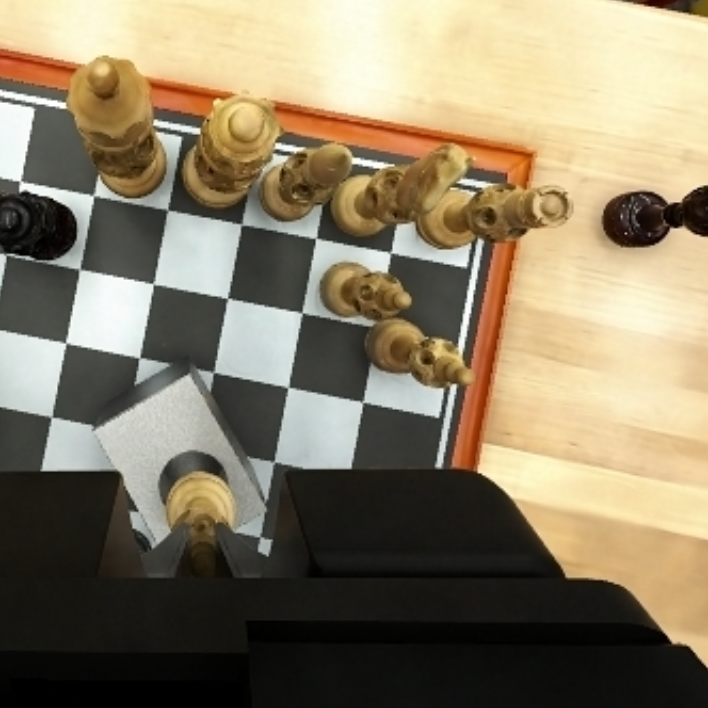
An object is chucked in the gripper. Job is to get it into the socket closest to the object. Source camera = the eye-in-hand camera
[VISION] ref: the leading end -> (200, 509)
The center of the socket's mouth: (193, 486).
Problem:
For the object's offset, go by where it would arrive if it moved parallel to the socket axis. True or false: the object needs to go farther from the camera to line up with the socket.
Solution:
False
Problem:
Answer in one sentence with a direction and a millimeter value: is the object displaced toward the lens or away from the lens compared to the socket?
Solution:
It is displaced 4 mm away from the lens.
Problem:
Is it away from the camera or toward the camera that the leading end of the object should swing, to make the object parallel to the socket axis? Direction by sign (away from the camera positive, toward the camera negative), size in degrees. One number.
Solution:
-13
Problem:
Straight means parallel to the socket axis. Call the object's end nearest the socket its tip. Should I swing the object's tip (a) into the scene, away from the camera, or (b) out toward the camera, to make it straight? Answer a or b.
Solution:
b
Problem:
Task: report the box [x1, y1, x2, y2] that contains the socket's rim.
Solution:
[158, 450, 228, 522]
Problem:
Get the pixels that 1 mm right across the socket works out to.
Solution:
2.3
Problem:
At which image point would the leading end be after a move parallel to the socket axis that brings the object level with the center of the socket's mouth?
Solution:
(199, 495)
